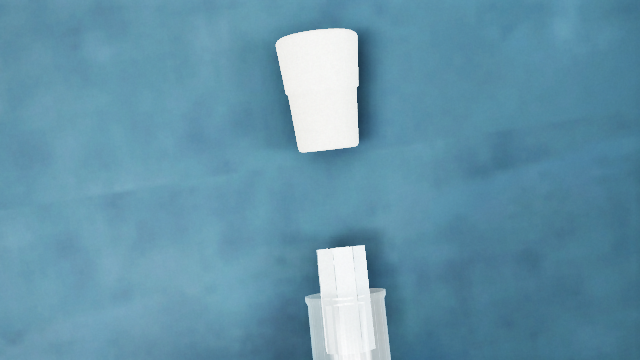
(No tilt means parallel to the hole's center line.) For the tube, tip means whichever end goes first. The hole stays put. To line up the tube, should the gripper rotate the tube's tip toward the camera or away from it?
Rotate the tip 9.9° toward the camera.
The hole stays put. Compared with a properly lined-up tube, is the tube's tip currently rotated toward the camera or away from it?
The tip is rotated 9.9° away from the camera.
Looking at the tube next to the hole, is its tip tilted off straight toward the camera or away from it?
Its tip is tilted off away from the camera.
